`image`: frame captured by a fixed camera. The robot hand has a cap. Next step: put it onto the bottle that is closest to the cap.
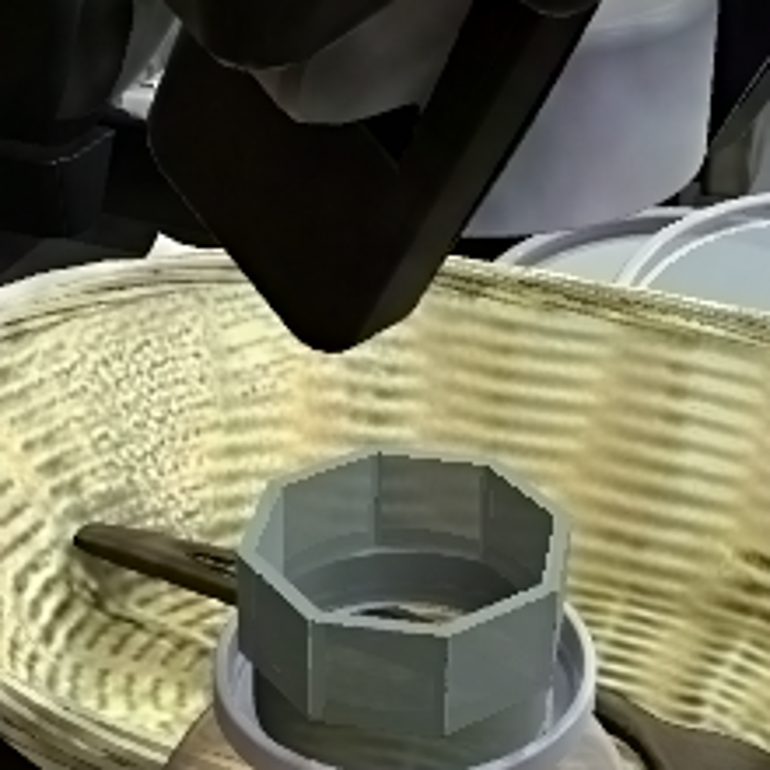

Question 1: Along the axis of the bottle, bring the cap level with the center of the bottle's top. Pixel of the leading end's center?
(457, 560)

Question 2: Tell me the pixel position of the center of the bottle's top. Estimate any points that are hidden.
(407, 532)

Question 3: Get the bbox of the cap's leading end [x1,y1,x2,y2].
[237, 46, 704, 238]

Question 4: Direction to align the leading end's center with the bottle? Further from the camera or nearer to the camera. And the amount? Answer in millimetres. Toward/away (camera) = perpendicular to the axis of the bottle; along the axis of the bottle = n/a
3.9 mm further

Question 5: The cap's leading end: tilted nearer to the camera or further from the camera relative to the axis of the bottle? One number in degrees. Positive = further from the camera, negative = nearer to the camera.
0.4

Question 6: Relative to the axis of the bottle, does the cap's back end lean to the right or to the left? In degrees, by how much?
0.3° left

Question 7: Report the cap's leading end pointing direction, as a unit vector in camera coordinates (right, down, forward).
[-0.06, 0.86, 0.51]

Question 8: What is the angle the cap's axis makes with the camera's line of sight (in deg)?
66.1

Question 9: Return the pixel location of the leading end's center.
(473, 132)
